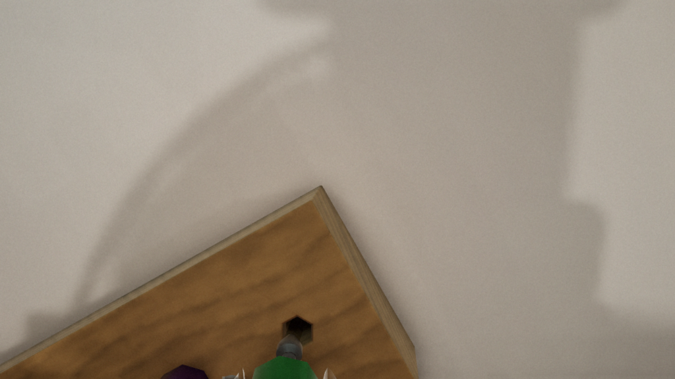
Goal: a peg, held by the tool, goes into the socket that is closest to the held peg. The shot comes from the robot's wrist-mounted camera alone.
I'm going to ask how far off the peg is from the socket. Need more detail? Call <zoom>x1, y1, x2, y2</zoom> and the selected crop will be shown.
<zoom>220, 239, 360, 379</zoom>
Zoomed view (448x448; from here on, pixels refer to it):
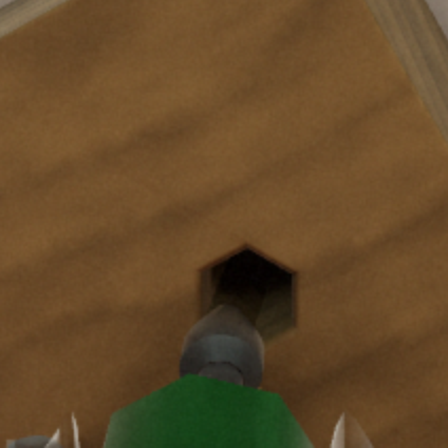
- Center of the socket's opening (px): [246, 300]
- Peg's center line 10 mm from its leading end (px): [216, 409]
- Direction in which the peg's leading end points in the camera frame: [0.00, -0.30, 0.95]
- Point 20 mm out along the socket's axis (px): [202, 424]
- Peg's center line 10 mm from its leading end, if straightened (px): [203, 379]
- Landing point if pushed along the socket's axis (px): [250, 255]

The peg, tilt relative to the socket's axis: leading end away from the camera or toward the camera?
Toward

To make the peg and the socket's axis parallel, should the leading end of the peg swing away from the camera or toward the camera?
Away

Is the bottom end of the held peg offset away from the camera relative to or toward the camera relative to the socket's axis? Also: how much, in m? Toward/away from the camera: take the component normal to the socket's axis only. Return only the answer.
0.0028 m toward

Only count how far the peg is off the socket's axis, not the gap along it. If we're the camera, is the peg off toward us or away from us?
toward us

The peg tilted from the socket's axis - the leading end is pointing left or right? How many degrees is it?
7° left

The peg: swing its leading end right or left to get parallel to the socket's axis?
Right
